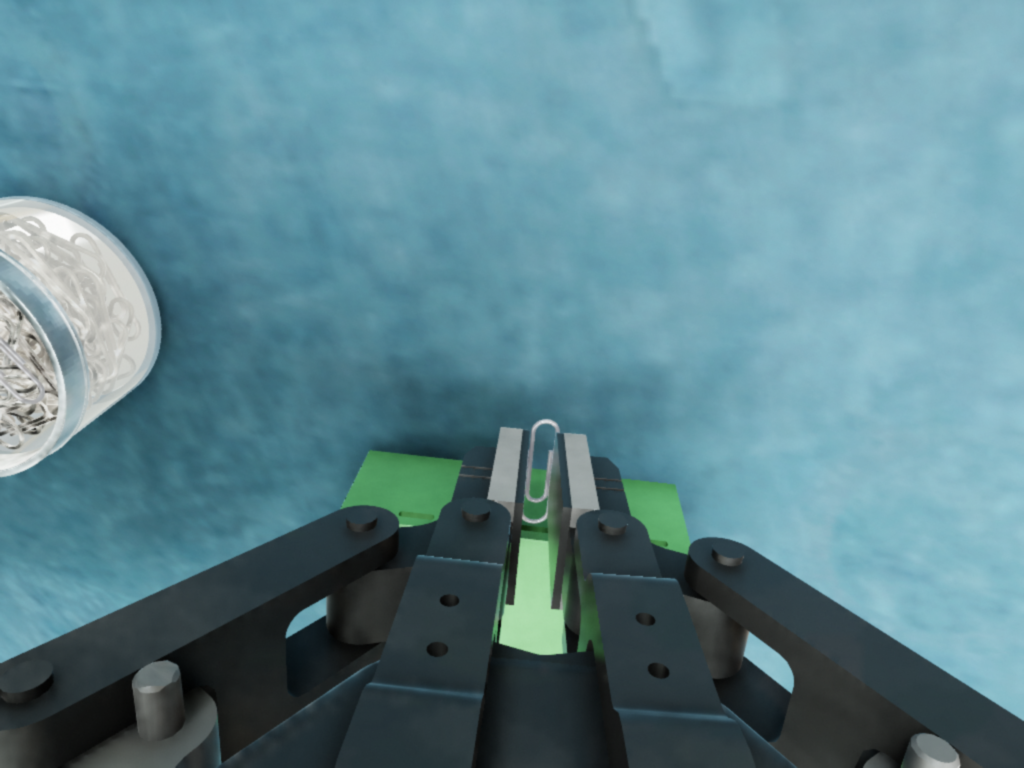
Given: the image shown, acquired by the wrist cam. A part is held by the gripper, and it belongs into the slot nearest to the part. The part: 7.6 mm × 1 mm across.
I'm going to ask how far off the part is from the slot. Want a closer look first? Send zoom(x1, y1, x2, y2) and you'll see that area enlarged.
zoom(450, 430, 610, 590)
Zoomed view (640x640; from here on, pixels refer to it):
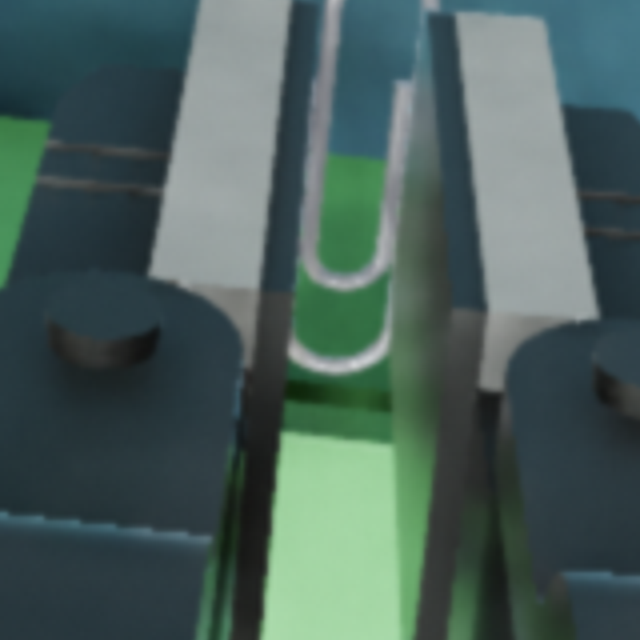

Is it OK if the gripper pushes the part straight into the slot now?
Not yet. Roll the part 7.7° clockwise, as seen from its tail end. Then push it straight in.

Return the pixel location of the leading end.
[333, 372]

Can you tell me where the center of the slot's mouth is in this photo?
[331, 395]

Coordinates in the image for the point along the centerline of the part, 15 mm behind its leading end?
[356, 165]

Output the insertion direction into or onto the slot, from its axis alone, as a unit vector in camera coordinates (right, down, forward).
[-0.09, 0.90, 0.43]

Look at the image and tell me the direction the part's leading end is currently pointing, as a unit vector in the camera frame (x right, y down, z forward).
[-0.07, 0.90, 0.44]

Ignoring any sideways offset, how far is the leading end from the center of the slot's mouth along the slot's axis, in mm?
1 mm

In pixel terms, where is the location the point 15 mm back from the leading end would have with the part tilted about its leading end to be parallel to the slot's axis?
[359, 164]

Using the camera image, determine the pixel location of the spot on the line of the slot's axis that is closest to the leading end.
[333, 375]

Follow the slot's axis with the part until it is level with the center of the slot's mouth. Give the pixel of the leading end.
[331, 392]

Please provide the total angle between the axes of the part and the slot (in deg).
0.8
